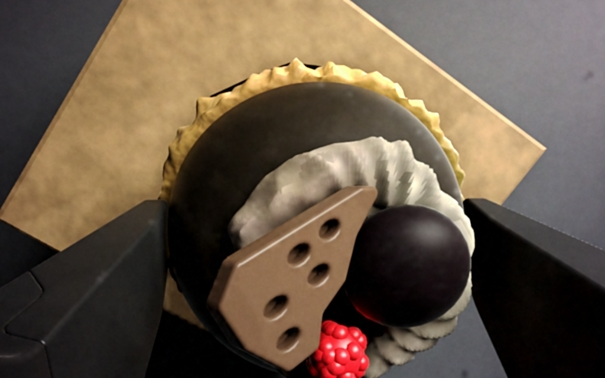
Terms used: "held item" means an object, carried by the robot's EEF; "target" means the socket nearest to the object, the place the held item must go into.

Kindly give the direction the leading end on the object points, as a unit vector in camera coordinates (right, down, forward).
[-0.09, -0.37, 0.93]

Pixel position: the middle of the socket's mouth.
[302, 196]

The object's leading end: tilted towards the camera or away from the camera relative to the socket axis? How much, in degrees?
Towards, 4°

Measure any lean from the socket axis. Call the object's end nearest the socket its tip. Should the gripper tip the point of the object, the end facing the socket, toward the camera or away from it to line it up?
Away from it

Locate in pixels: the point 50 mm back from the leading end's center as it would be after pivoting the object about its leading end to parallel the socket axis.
[344, 336]

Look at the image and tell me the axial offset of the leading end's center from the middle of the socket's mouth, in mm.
21.6 mm

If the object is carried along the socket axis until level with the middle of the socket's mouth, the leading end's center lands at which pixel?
[301, 180]

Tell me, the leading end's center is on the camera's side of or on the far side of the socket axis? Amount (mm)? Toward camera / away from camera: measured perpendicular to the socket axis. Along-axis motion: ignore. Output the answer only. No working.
Camera's side, 4.1 mm

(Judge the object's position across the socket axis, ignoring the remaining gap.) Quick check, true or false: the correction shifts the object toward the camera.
False
